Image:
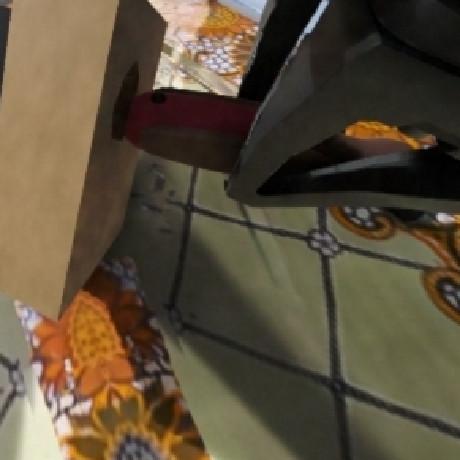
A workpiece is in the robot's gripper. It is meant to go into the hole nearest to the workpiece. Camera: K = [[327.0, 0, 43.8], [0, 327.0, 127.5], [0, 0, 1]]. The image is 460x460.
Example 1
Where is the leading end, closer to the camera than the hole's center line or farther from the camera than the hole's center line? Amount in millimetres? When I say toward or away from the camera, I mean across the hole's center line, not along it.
Can't tell exactly from this view: probably between 10.0 mm closer and 2.0 mm farther. A closer look or another angle would help.
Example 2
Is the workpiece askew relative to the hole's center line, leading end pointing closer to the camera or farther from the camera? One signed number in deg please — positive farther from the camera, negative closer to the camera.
-6
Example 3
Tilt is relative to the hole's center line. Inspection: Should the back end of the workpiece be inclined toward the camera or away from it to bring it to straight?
The back end should be inclined 6° toward the camera.
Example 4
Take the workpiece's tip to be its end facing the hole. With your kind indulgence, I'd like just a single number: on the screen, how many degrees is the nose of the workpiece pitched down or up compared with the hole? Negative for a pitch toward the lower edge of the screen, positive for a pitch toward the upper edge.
-2°
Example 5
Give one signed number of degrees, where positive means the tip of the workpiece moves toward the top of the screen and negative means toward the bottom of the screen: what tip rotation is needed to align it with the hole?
2
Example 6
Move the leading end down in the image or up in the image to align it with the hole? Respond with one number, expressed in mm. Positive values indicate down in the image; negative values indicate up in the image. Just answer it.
-5.1
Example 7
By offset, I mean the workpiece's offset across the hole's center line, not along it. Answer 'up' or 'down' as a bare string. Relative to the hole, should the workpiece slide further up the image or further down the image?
up
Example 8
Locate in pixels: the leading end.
[128, 117]
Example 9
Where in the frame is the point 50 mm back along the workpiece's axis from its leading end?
[266, 143]
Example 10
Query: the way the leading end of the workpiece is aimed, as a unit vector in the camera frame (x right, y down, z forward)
[-0.92, -0.20, 0.35]
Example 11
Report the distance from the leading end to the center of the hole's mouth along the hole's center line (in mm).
2.0 mm
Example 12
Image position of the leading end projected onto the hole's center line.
[130, 105]
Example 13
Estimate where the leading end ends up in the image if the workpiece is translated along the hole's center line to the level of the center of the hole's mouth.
[123, 116]
